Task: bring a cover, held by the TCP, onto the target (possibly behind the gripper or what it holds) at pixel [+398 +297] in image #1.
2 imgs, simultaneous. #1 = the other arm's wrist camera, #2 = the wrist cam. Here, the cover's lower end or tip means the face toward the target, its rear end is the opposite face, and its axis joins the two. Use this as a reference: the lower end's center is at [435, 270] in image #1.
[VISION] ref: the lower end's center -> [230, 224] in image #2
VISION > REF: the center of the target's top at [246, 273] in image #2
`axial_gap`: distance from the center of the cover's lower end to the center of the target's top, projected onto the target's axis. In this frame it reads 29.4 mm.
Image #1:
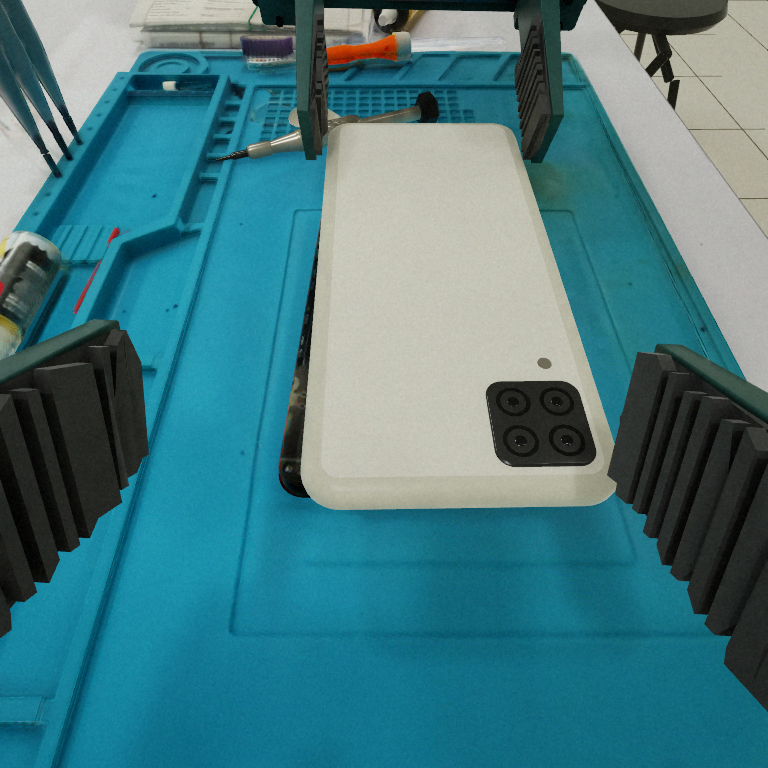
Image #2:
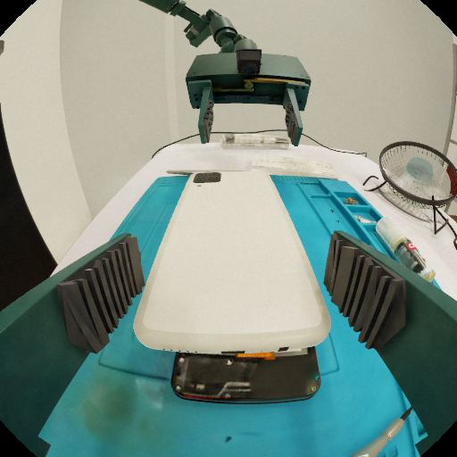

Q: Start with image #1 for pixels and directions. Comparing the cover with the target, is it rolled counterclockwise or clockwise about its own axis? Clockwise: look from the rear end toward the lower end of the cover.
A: Counterclockwise
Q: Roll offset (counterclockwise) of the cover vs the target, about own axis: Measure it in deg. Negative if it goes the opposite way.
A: 3
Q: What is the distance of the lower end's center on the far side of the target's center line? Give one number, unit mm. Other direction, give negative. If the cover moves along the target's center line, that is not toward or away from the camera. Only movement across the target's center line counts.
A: -15
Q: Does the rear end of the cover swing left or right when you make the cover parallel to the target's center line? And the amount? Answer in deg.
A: 0°
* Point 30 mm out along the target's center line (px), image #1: [401, 237]
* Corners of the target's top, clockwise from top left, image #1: [326, 177], [476, 181], [514, 493], [273, 484]
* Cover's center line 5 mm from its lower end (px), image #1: [436, 258]
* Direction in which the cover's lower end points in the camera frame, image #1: [-0.01, 0.57, 0.82]
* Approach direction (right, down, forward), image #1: [-0.01, 0.57, 0.82]
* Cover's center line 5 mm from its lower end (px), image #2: [230, 218]
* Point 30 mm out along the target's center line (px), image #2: [249, 239]
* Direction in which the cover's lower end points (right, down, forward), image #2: [0.01, 0.82, 0.58]
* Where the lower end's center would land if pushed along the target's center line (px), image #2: [230, 257]
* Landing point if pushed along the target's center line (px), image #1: [427, 328]
